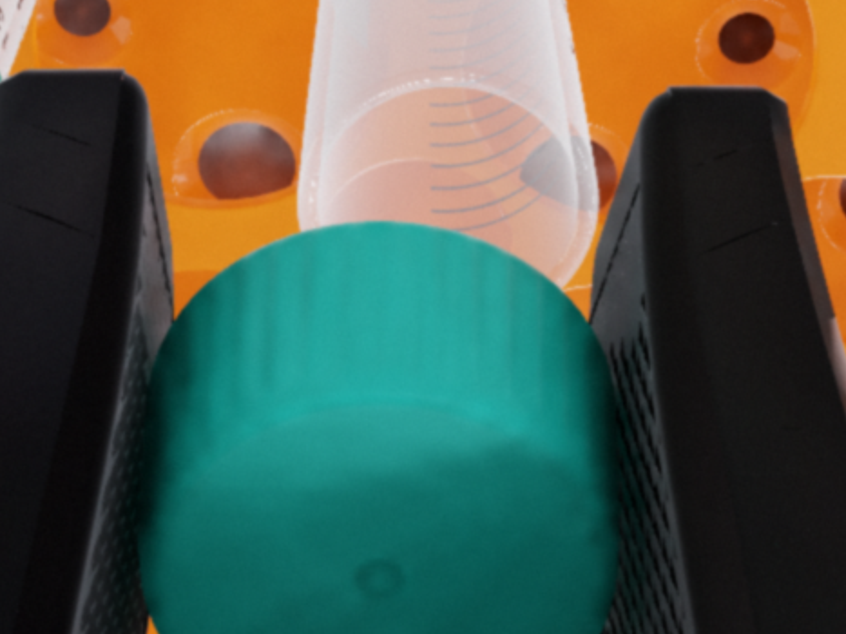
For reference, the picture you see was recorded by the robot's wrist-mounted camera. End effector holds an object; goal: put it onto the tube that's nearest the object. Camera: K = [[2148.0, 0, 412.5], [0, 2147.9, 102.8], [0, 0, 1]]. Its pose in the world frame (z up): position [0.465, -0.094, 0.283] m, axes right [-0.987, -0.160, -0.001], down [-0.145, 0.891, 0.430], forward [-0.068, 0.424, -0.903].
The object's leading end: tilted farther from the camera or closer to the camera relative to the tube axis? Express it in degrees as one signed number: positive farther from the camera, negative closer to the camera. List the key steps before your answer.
Leading end at [381, 416]
10 mm back along its center line: [379, 562]
If it were straight, that would be at [377, 551]
The difference has a component of 10.9 px farther from the camera
At about 19.57 px/mm, that's 10.9 / 19.57 = 0.6 mm
Its tail end leans asin(0.6 / 10) = 3° that way, so its leading end points closer to the camera
Answer: -3
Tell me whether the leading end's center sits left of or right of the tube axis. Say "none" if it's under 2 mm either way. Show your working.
Leading end at [381, 416], tube at [448, 205]
Gap along the axis ≈ 21.1 mm
Pushed straight on, it lands at [386, 198]
Its miss has a component of 61.4 px left
Scale that way ≈ 18.32 px/mm
Offset = 61.4 / 18.32 = 3.4 mm
Answer: left
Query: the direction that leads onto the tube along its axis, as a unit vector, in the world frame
[0.00, 0.00, -1.00]
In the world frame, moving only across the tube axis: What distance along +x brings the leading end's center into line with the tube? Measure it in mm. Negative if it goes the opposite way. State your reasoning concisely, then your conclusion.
Move right ≈ 3.3 mm, along [-0.99, -0.16, 0.00]
Move farther from the camera ≈ 0.4 mm, along [-0.16, 0.99, 0.00]
x: 3.3 × -0.99 + 0.4 × -0.16 = -3.3 mm
Answer: -3.3
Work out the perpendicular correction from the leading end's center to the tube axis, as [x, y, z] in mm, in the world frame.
[-3.4, -0.1, 0.0]
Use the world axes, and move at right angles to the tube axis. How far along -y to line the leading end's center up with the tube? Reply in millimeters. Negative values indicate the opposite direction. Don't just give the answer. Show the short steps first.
Move right ≈ 3.3 mm, along [-0.99, -0.16, 0.00]
Move farther from the camera ≈ 0.4 mm, along [-0.16, 0.99, 0.00]
y: 3.3 × -0.16 + 0.4 × 0.99 = -0.1 mm
Answer: +0.1
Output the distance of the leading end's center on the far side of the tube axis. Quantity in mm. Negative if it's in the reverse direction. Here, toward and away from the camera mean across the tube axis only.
-0.4
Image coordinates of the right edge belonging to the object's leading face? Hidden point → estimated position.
[615, 415]
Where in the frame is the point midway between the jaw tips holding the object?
[387, 148]
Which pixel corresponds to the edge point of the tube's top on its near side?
[448, 67]
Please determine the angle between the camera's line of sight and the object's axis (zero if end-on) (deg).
37°
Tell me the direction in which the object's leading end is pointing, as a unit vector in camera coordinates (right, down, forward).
[0.00, -0.48, 0.88]
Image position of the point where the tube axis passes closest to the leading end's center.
[454, 424]
